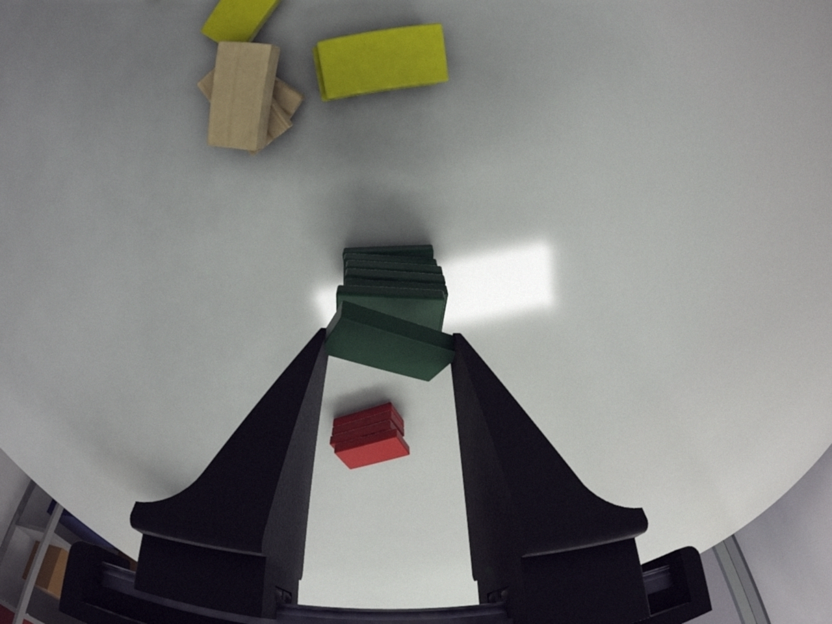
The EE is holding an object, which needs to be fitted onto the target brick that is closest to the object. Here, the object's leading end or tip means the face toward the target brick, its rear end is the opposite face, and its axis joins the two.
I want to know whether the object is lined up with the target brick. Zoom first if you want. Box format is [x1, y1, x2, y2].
[240, 240, 460, 460]
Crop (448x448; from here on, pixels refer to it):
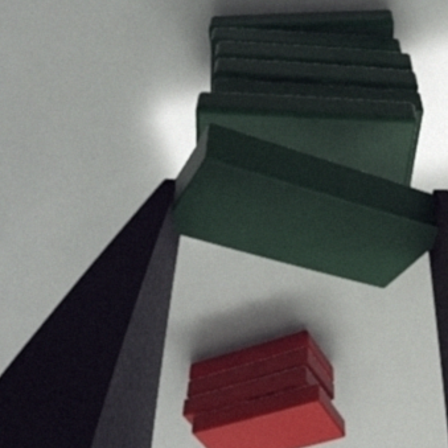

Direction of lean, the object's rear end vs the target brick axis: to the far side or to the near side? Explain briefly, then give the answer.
Leading end at (305,196)
10 mm back along its center line: (305,248)
If it were straight, that would be at (305,236)
The difference has a component of 13.2 px to the far side
At about 4.78 px/mm, that's 13.2 / 4.78 = 2.8 mm
Its rear end leans asin(2.8 / 10) = 16° that way, so its leading end points to the near side
Answer: Far side

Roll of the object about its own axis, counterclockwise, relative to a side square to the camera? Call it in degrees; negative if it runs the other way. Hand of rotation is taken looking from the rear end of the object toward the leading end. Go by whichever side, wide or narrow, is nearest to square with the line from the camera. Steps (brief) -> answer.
Across its leading end, its midline runs from (185,160) to (413,228)
Square to the camera, that would run from (178,194) to (432,198)
So it's rolled about 26° clockwise
Answer: -26

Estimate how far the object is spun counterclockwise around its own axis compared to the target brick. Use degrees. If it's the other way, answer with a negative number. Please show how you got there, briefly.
Across its leading end, its midline runs from (185,160) to (413,228)
Matched to the target brick, that would run from (178,190) to (431,201)
So it's rolled about 23° clockwise
Answer: -23

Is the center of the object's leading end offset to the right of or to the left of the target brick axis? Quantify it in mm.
0.4 mm right

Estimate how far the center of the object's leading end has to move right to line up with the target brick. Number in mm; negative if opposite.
-0.4

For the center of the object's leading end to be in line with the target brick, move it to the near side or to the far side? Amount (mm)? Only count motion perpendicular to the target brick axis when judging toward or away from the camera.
9.2 mm to the far side

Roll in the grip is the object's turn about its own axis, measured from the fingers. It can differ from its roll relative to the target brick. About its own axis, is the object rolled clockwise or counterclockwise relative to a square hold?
Clockwise

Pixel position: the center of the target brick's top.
(303,160)

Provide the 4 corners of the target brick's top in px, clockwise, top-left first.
(193,107), (419,119), (404,208), (194,198)

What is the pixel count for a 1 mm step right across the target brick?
5.2

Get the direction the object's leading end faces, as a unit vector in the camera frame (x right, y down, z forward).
[-0.03, -0.78, 0.63]

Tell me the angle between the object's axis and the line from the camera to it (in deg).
54

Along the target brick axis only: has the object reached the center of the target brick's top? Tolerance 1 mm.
No

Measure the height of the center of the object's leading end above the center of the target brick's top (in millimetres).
23.0

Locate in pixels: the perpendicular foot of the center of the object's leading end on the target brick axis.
(303,238)

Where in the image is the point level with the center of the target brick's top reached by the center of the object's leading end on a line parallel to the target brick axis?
(305,120)
